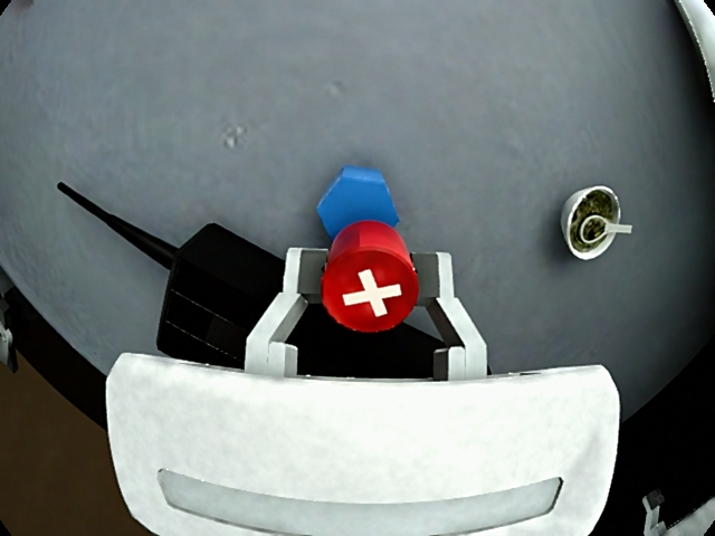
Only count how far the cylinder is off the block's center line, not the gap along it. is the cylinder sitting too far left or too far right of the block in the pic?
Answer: too far right

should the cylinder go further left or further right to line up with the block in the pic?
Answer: further left

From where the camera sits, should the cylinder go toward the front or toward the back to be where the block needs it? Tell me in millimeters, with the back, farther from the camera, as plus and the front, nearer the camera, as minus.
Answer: -16.8 mm

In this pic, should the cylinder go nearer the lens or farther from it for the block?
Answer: Nearer

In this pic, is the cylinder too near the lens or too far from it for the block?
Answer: Too far

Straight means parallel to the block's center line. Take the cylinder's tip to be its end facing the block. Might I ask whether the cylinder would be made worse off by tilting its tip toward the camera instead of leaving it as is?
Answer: No

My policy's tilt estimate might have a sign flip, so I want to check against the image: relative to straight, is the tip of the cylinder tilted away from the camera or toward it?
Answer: The tip is tilted away from the camera.
